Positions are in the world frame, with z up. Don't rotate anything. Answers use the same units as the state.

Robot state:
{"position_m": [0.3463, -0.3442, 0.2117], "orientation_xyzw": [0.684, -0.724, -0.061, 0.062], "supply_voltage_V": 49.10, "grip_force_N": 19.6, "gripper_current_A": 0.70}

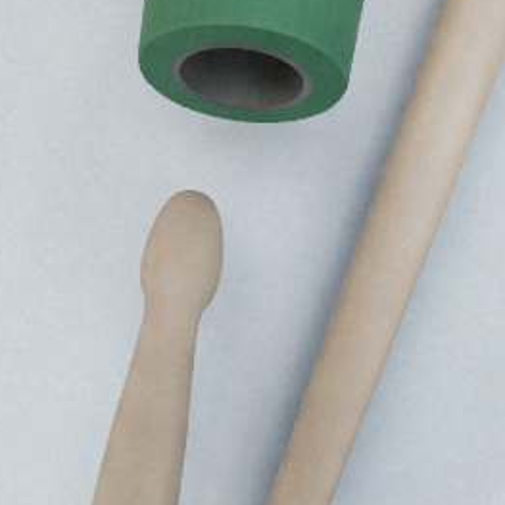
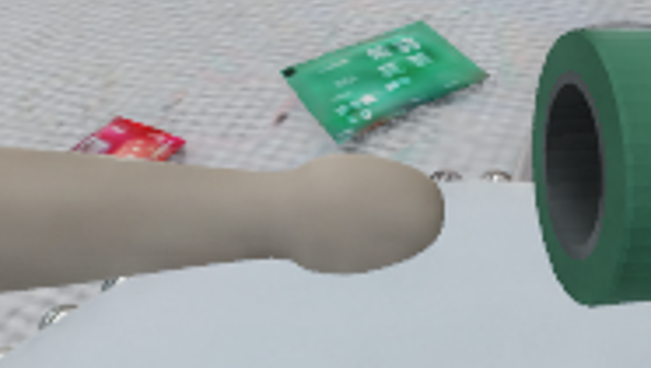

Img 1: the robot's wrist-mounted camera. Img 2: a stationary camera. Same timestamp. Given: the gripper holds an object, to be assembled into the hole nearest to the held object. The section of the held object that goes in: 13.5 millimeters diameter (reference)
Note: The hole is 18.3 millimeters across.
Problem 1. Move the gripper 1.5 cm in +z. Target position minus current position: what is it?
[0.0000, 0.0000, 0.0150]
